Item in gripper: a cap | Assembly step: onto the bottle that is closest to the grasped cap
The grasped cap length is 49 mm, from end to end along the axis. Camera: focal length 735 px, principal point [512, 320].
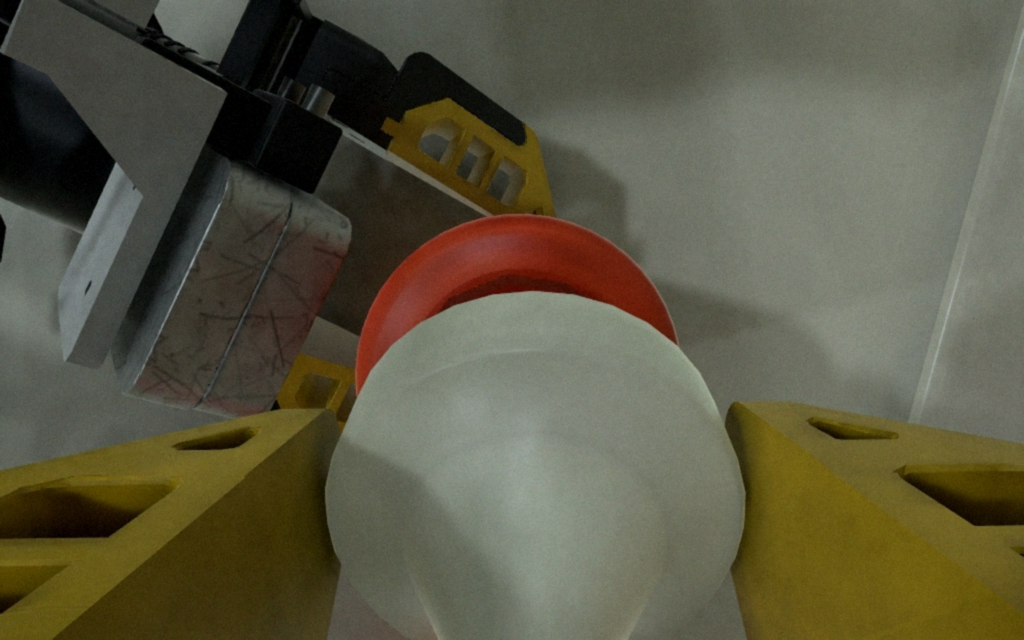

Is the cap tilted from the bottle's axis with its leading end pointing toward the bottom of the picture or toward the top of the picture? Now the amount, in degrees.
20° up

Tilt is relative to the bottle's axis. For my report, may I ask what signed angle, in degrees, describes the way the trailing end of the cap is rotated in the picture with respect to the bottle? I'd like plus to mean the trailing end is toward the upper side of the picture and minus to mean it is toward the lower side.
-20°

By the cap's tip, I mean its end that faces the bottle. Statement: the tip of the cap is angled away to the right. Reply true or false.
true

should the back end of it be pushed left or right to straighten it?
right

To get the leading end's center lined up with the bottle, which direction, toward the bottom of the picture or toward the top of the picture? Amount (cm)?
0.19 cm up

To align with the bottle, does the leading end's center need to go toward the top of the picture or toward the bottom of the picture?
Up

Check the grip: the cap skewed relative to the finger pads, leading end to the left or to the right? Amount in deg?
2° right

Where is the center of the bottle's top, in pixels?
[521, 393]

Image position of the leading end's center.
[533, 455]

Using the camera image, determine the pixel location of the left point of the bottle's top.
[402, 393]

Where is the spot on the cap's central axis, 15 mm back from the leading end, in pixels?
[532, 552]

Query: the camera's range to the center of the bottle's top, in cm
10.8 cm

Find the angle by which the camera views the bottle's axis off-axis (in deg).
11

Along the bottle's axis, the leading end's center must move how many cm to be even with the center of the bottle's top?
Unclear from nearly end-on: about 2.30 to 3.50 cm. A look from the side would help.

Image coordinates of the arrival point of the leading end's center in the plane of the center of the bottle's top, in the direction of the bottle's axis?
[524, 406]

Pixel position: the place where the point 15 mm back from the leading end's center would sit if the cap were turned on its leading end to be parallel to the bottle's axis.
[542, 501]

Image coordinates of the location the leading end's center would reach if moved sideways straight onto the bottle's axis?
[530, 439]

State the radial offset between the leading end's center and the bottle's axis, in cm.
0.19
